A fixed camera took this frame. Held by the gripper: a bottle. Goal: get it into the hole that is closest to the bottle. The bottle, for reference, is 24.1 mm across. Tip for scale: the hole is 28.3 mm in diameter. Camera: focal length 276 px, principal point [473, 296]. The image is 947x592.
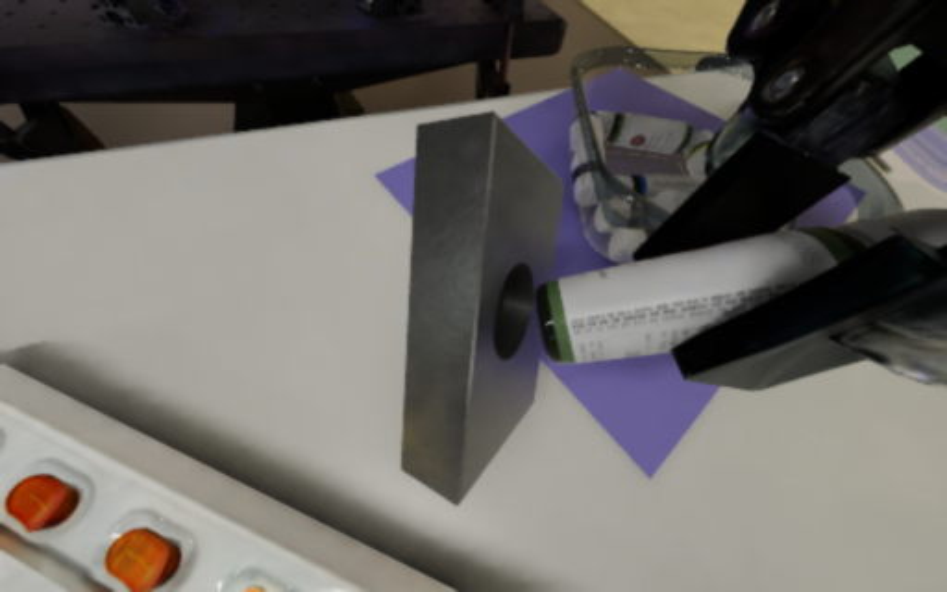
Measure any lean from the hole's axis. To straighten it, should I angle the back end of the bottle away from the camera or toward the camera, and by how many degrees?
Toward the camera, 9 degrees
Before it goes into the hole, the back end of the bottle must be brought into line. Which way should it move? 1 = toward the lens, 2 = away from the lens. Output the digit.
1
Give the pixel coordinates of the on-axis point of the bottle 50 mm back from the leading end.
[755, 288]
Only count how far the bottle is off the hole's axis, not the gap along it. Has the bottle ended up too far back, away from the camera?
Yes
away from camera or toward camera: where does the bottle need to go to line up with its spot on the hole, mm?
toward camera, 5 mm
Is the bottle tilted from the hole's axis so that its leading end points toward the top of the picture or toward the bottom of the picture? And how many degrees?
Down, 23°
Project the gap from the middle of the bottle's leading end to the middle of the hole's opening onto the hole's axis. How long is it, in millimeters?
7 mm
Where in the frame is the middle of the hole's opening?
[516, 311]
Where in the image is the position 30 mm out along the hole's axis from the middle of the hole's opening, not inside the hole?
[635, 337]
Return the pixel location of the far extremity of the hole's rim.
[530, 315]
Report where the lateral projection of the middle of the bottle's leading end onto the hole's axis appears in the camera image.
[538, 316]
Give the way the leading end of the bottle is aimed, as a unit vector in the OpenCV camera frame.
[-0.93, 0.20, 0.31]
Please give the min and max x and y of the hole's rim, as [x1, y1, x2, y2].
[493, 262, 533, 360]
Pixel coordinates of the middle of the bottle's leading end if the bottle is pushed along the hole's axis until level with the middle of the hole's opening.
[520, 319]
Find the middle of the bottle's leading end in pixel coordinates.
[542, 324]
